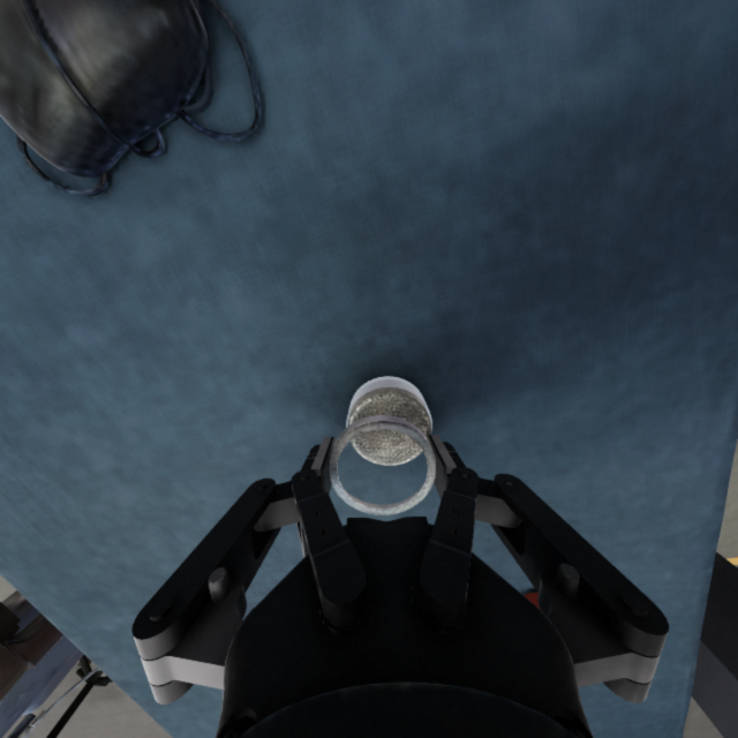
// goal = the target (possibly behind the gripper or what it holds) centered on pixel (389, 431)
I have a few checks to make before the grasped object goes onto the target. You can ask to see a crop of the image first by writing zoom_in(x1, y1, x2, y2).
zoom_in(290, 360, 480, 550)
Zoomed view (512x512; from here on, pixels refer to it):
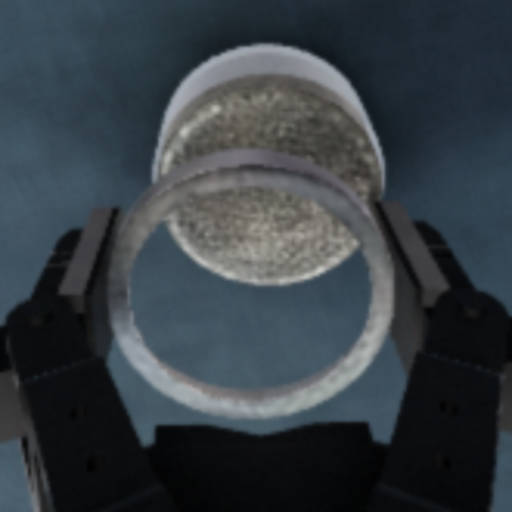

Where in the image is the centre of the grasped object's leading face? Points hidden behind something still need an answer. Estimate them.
(248, 276)

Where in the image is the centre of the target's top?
(268, 193)

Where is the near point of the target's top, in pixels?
(263, 89)

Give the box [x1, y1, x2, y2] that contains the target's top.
[157, 89, 383, 287]

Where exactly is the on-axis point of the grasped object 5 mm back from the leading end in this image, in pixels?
(249, 290)

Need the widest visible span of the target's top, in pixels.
227

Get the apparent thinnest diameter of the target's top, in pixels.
196

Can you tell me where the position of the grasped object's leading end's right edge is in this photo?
(387, 270)

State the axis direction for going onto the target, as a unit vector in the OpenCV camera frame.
[0.03, -0.30, 0.95]

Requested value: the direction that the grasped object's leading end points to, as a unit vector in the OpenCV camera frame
[0.01, -0.23, 0.97]

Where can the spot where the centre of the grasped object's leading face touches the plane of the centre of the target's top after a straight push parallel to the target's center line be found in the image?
(247, 229)

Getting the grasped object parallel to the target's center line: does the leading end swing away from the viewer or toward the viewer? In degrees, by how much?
4.6° toward

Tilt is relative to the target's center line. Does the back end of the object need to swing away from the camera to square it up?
Yes

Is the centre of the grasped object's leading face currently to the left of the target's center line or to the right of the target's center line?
left

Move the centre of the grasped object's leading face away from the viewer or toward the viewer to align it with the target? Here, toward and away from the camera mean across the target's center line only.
toward

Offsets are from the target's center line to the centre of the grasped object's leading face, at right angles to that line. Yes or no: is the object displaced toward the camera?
No
